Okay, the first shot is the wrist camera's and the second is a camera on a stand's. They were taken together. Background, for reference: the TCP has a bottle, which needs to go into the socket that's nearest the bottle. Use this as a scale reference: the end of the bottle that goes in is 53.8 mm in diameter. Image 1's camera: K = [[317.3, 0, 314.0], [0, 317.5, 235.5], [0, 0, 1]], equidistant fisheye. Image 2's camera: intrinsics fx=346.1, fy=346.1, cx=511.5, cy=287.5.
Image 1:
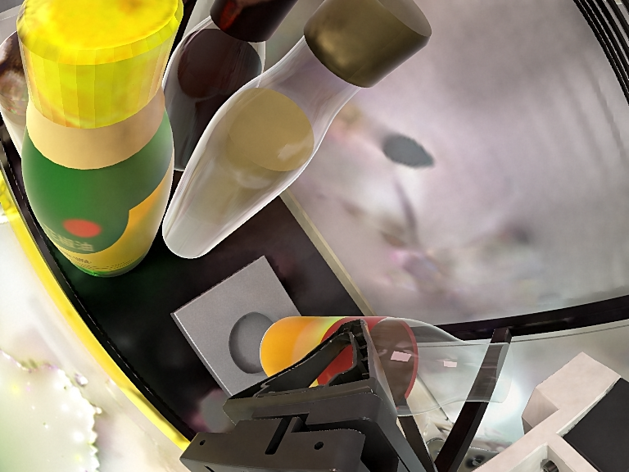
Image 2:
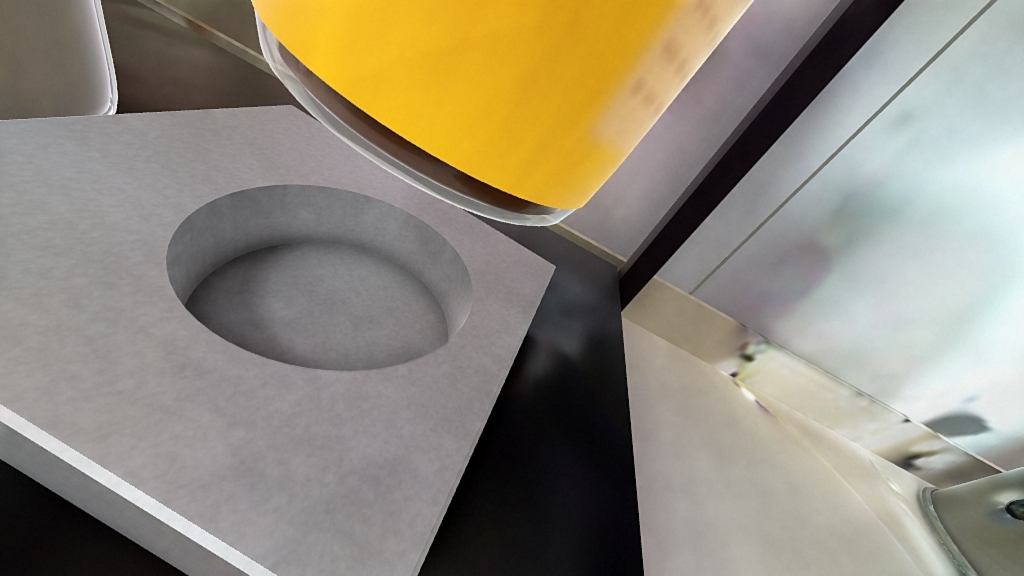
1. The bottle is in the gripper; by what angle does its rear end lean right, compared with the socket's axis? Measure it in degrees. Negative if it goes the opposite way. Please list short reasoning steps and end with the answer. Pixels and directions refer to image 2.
Leading end at (441, 132)
10 mm back along its center line: (469, 73)
If it were straight, that would be at (461, 69)
The difference has a component of 8.4 px right
At about 6.93 px/mm, that's 8.4 / 6.93 = 1.2 mm
Its rear end leans asin(1.2 / 10) = 7° that way, so its leading end points left
Answer: 7
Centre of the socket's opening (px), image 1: (260, 343)
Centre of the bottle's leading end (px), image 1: (287, 351)
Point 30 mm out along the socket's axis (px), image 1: (276, 345)
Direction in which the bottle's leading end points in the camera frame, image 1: [-0.63, 0.18, 0.75]
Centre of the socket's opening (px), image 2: (350, 258)
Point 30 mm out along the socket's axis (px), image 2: (380, 119)
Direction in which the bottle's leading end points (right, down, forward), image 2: [-0.53, 0.67, 0.51]
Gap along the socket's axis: 31.9 mm
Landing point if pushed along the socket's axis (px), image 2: (395, 271)
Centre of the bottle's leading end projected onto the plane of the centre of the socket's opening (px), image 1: (269, 348)
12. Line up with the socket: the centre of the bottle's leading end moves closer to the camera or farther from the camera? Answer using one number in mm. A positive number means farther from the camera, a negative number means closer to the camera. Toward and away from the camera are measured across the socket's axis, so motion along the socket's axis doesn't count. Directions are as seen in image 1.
-8.9
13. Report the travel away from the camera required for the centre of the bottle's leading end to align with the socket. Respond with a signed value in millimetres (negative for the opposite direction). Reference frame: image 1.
-8.9
